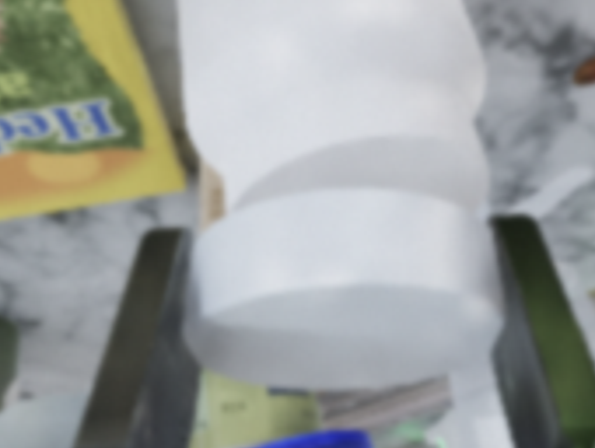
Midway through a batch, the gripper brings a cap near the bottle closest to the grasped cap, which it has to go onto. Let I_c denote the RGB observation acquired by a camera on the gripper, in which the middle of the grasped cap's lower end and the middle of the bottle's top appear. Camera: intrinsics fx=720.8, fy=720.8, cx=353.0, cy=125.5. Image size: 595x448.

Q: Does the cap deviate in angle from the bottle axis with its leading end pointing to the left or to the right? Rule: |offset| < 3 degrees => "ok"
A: right

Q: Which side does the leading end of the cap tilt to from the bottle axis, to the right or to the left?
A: right

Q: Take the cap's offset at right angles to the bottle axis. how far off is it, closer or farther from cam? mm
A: farther, 4.0 mm

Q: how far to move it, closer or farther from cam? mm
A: closer, 4.0 mm

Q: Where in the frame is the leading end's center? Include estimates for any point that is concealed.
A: (344, 264)

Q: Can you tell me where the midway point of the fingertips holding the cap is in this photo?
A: (343, 255)

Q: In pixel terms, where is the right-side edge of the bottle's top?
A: (491, 184)

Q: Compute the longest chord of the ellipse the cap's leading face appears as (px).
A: 308 px

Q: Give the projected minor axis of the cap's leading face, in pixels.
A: 130 px

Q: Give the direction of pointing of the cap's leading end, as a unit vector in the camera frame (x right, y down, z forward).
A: [-0.05, -0.82, 0.57]

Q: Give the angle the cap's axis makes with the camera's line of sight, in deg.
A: 66 degrees

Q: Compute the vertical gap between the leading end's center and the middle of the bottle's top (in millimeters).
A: 6.1 mm

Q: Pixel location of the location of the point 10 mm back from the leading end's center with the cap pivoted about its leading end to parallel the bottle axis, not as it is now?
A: (356, 326)

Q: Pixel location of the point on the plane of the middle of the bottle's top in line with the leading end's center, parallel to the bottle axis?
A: (337, 229)
